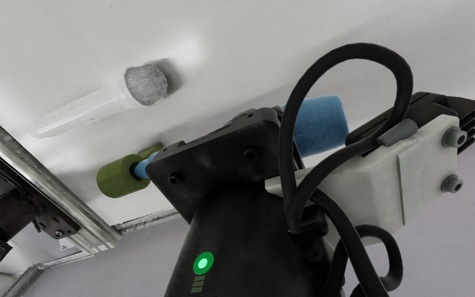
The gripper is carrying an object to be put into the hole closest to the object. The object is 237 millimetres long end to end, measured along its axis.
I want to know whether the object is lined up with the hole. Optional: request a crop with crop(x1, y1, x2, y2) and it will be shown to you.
crop(70, 120, 170, 220)
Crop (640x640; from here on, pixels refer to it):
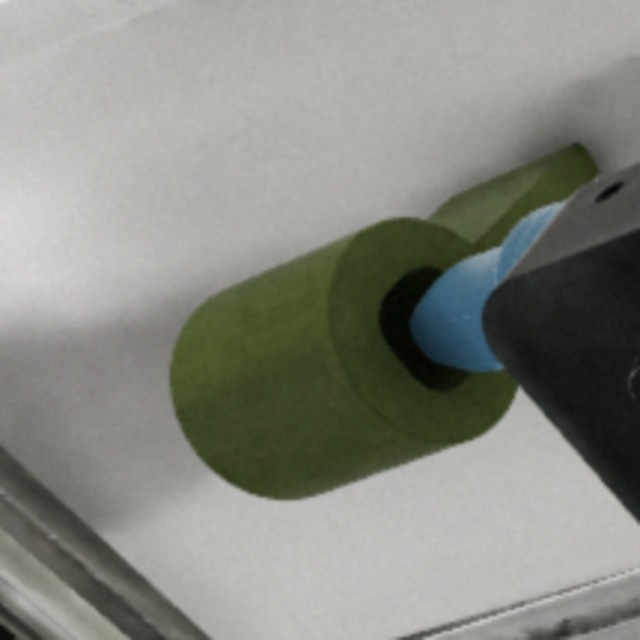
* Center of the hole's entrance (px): [435, 327]
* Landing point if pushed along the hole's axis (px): [435, 327]
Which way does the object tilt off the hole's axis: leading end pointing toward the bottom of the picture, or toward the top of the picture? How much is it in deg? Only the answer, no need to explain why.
Up, 5 deg
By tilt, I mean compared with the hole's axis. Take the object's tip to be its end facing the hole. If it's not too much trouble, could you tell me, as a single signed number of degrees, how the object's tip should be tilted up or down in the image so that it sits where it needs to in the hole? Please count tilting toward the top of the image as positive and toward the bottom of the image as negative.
-5°
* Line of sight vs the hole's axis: 47 deg
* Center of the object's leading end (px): [448, 322]
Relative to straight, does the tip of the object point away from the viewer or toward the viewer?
away
